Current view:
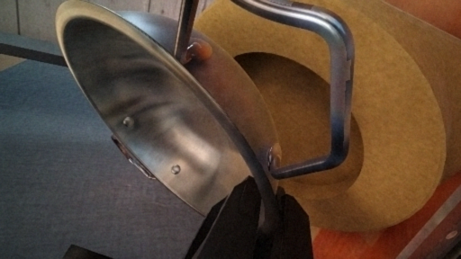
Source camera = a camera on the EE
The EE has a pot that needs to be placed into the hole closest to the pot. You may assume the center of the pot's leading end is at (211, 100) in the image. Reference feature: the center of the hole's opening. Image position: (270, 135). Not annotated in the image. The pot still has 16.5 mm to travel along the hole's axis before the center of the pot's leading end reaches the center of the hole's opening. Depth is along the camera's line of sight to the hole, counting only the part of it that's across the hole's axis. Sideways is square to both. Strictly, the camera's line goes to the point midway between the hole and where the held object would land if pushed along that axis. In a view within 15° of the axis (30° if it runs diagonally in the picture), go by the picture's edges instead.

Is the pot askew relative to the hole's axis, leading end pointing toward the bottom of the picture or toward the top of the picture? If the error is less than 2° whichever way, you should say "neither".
up
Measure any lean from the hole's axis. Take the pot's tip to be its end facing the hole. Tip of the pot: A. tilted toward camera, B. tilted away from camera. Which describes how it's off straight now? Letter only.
A
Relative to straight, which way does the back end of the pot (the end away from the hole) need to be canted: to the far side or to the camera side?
Camera side
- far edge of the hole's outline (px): (233, 158)
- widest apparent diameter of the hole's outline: 177 px
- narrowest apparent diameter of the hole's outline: 120 px
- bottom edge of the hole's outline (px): (326, 198)
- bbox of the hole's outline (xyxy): [208, 52, 363, 199]
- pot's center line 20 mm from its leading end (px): (177, 129)
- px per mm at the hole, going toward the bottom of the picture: 2.1
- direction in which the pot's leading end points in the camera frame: [0.60, -0.62, 0.50]
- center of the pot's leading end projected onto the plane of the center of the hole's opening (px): (234, 84)
